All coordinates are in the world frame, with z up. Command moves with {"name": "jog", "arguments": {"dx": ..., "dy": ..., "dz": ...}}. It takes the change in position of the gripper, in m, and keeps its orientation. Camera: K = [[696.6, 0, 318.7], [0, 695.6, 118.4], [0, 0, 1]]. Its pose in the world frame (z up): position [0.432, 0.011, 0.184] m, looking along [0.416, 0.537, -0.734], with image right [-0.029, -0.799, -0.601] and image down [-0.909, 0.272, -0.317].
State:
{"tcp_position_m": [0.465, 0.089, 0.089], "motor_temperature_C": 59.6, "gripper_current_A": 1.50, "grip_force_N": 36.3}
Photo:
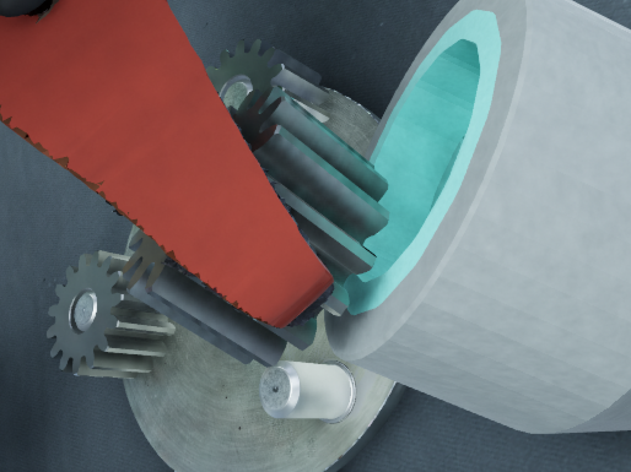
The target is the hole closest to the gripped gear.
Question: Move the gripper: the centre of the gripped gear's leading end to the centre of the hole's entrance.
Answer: {"name": "jog", "arguments": {"dx": 0.017, "dy": -0.020, "dz": -0.006}}

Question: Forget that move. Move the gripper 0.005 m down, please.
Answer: {"name": "jog", "arguments": {"dx": 0.000, "dy": 0.000, "dz": -0.005}}
